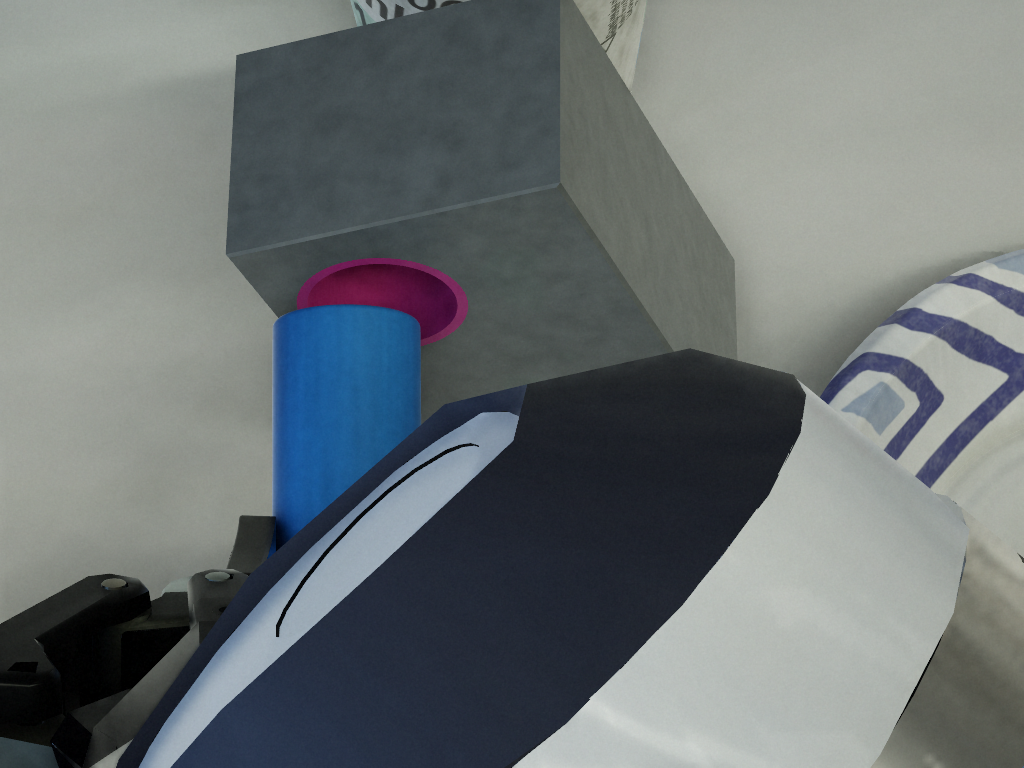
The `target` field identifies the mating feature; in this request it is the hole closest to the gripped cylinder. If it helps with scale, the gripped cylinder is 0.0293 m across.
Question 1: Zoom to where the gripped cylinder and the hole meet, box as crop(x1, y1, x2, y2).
crop(130, 180, 550, 600)
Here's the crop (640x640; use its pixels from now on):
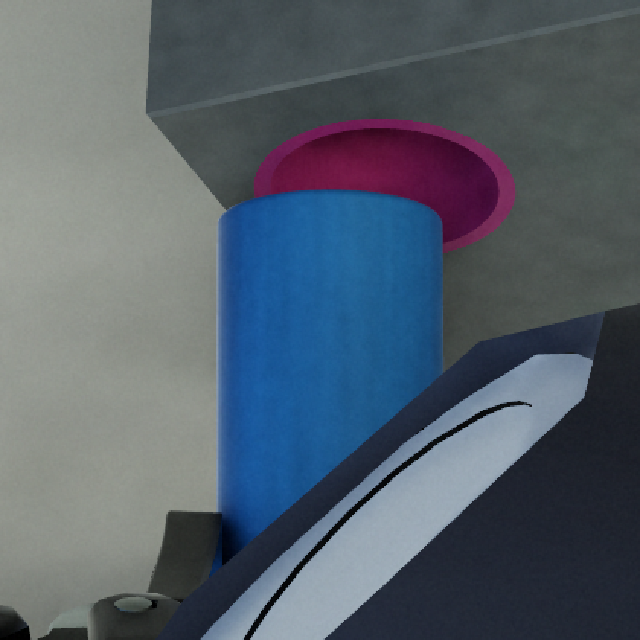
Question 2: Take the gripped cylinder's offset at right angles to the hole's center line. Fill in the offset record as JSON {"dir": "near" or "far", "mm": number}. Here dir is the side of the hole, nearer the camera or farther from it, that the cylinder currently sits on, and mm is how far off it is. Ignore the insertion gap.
{"dir": "near", "mm": 1.8}
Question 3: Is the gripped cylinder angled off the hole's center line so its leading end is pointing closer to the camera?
Yes
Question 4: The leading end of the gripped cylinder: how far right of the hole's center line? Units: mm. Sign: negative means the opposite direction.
-7.0
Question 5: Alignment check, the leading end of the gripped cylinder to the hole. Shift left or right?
Right
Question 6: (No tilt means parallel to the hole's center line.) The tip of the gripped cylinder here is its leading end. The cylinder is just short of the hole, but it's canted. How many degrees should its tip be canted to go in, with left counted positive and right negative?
-2°
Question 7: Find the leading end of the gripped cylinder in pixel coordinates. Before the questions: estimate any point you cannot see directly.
[330, 218]
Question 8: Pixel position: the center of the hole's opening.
[384, 190]
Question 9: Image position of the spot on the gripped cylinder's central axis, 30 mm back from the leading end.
[330, 442]
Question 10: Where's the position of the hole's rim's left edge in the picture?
[270, 186]
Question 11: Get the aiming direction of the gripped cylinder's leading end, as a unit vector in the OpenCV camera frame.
[-0.01, -0.97, 0.26]
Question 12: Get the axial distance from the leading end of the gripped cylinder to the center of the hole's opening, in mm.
5.7 mm
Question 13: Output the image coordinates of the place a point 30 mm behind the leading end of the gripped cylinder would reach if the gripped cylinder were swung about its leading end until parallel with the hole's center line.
[323, 417]
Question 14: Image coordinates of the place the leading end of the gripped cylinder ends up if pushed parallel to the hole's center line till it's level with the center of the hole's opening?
[331, 181]
